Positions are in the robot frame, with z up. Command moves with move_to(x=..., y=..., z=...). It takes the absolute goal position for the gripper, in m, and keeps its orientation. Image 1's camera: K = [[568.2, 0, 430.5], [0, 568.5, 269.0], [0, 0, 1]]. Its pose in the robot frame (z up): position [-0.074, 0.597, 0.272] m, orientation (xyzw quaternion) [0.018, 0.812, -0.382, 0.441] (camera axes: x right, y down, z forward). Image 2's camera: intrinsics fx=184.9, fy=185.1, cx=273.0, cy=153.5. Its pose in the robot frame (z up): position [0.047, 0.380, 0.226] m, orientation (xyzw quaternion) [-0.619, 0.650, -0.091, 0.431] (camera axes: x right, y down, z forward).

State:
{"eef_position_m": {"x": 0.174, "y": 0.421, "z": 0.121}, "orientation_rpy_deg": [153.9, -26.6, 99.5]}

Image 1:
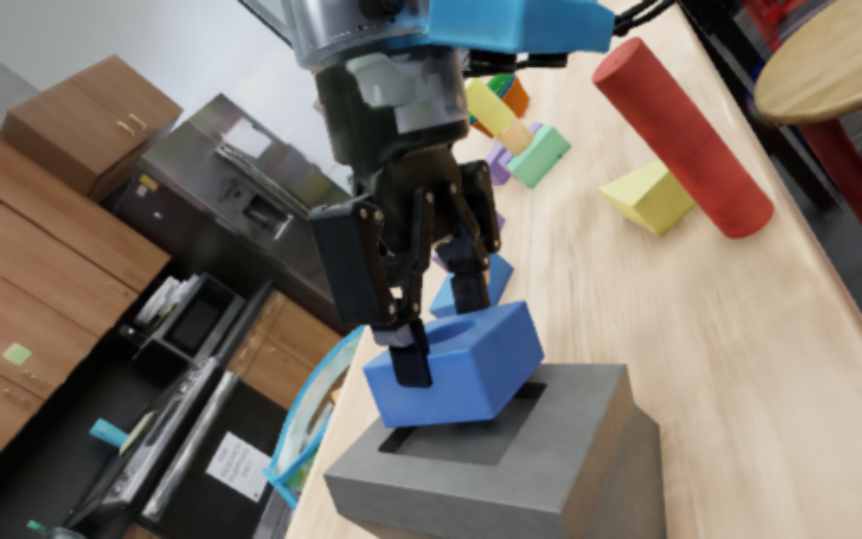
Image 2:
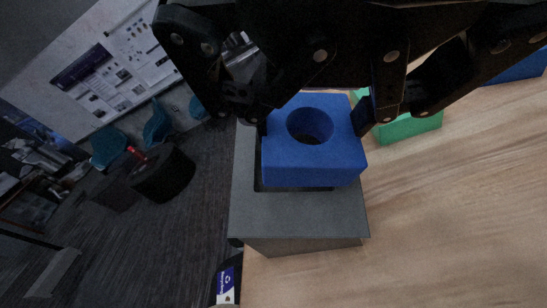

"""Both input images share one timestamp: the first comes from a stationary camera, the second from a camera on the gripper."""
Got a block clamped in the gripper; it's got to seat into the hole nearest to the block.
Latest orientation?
[153.9, -26.6, 99.5]
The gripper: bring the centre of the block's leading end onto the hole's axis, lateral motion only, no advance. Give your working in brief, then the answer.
Now at {"x": 0.174, "y": 0.421, "z": 0.121}
Move by {"x": -0.001, "y": 0.009, "z": 0.004}
x: 0.174 - 0.001 = 0.173
y: 0.421 + 0.009 = 0.430
z: 0.121 + 0.004 = 0.125
Final answer: move_to(x=0.173, y=0.430, z=0.125)
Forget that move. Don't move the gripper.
move_to(x=0.174, y=0.421, z=0.121)
